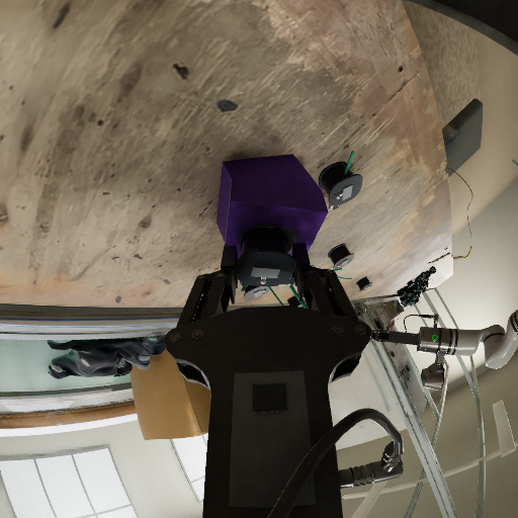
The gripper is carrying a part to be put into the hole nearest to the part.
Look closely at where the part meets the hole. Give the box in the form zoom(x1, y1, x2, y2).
zoom(220, 210, 350, 340)
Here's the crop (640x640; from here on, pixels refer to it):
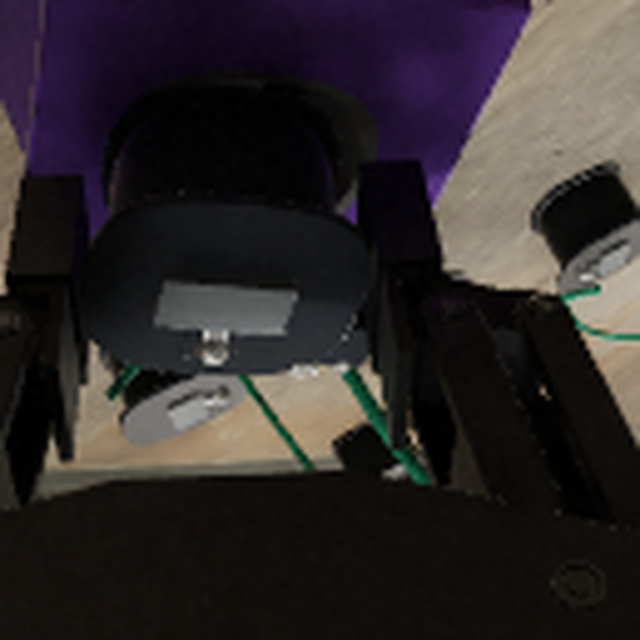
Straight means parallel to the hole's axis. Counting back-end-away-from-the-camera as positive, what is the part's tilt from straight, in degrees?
-3.5 degrees
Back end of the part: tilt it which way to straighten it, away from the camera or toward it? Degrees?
Away from the camera, 3.5°
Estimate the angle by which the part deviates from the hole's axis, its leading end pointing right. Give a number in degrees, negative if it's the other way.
0.4
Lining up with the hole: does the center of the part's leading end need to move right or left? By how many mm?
3 mm right
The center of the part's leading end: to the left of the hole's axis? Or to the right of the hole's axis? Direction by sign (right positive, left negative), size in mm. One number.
-3
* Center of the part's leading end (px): x=219, y=166
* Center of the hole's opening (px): x=243, y=162
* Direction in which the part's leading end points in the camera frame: [-0.01, -0.78, 0.63]
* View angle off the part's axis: 47.9°
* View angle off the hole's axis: 51.3°
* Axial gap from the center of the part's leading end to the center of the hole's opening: 2 mm
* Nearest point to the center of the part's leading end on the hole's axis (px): x=243, y=174
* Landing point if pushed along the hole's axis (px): x=219, y=154
